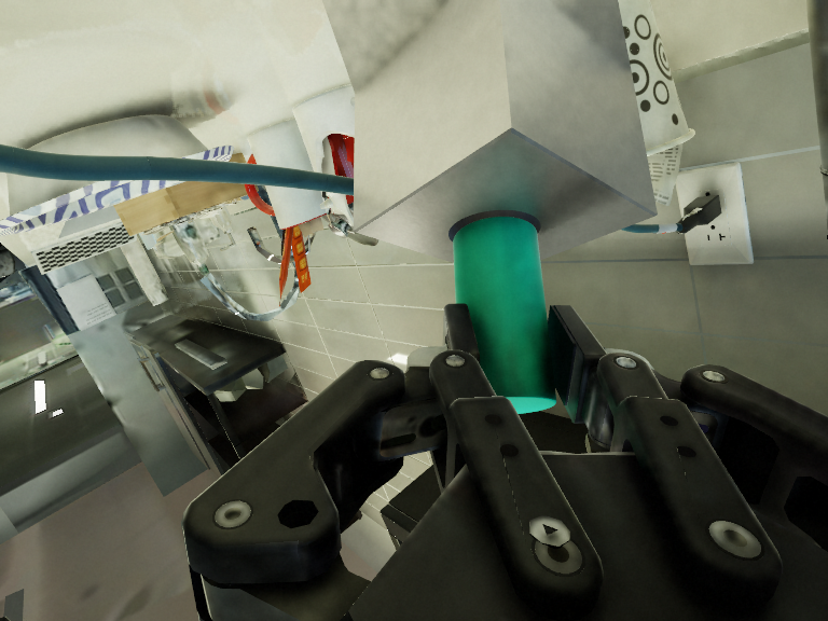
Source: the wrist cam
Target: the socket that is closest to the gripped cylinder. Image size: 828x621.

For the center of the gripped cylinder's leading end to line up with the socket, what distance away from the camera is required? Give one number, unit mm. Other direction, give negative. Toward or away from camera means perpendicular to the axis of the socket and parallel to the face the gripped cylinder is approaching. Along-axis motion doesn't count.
-2.3

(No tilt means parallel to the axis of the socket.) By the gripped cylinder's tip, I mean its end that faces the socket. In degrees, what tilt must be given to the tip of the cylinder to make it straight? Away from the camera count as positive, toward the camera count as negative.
-5°

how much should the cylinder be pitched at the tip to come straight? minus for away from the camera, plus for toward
+5°

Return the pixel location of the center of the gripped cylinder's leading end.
(494, 237)

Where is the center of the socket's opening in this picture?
(494, 231)

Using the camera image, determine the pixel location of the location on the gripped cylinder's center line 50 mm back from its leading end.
(506, 372)

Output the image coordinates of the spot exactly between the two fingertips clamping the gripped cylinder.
(502, 331)

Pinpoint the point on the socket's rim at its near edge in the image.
(492, 210)

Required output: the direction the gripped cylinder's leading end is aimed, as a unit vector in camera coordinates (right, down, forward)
[-0.02, -0.93, 0.37]

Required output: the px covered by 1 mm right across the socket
2.8

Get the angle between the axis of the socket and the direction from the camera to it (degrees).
65 degrees

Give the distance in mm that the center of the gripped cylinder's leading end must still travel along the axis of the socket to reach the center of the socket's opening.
1.3 mm

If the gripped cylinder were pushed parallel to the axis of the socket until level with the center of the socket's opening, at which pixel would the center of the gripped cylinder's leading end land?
(494, 234)

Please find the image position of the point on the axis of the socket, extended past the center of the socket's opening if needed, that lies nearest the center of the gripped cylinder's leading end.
(494, 235)
